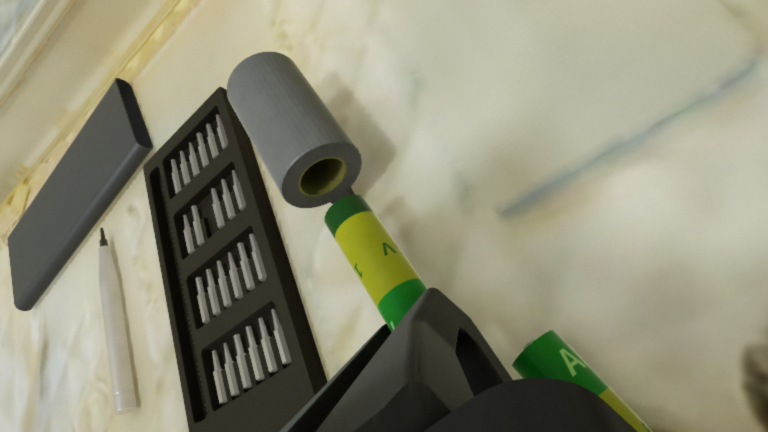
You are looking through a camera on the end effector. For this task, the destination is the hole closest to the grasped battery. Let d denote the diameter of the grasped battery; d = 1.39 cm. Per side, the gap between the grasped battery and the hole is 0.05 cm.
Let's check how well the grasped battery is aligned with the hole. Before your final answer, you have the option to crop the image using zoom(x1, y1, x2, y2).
zoom(180, 120, 450, 390)
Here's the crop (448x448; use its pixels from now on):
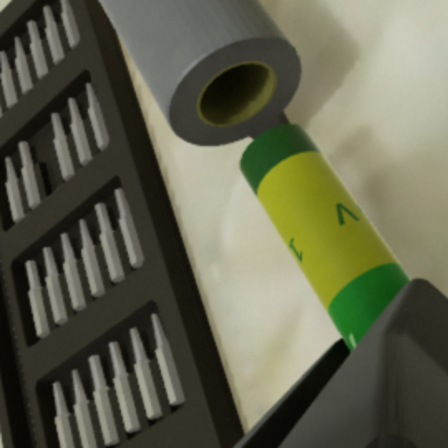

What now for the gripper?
Move the grasped battery 3.3 mm toward the viewer. Then slide it straight in.

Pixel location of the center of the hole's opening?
(237, 94)

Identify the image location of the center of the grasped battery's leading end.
(273, 150)

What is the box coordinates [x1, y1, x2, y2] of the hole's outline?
[199, 63, 273, 124]

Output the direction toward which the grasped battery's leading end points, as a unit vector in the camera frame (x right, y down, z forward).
[-0.50, -0.70, 0.52]

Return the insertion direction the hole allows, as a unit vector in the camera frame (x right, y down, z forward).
[-0.49, -0.71, 0.50]

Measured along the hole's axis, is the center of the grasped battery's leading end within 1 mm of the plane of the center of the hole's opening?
no

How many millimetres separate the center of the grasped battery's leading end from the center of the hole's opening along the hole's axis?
12.5 mm

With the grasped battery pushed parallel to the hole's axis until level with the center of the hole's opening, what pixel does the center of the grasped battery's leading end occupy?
(243, 104)
